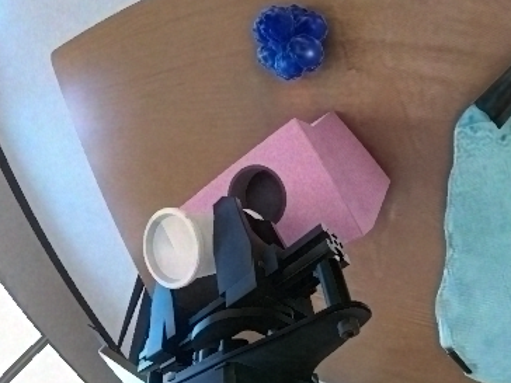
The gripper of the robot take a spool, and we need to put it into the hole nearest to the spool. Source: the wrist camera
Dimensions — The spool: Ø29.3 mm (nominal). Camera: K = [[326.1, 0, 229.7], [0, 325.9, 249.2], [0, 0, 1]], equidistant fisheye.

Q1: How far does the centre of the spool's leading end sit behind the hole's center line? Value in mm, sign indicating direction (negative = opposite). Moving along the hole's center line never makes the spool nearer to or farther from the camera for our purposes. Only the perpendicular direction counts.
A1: +4.0
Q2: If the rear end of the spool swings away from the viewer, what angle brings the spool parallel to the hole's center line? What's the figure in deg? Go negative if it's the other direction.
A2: -0.8
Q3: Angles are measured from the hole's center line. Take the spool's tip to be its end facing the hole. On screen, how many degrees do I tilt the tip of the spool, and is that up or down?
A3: 6.2°, up
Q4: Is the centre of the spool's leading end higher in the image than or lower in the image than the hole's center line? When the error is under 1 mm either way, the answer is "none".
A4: Lower
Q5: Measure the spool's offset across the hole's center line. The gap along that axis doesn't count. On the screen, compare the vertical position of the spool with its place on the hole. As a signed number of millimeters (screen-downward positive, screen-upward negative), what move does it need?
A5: -18.7 mm
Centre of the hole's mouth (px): (255, 198)
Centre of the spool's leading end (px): (243, 239)
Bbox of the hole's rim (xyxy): [230, 168, 283, 227]
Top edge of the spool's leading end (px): (239, 209)
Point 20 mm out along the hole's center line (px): (234, 200)
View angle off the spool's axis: 33.0°
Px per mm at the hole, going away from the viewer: 1.8
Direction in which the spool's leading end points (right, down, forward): [0.58, -0.08, 0.81]
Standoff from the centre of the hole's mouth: 12.9 mm
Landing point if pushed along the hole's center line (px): (256, 235)
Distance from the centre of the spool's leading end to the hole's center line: 19.1 mm
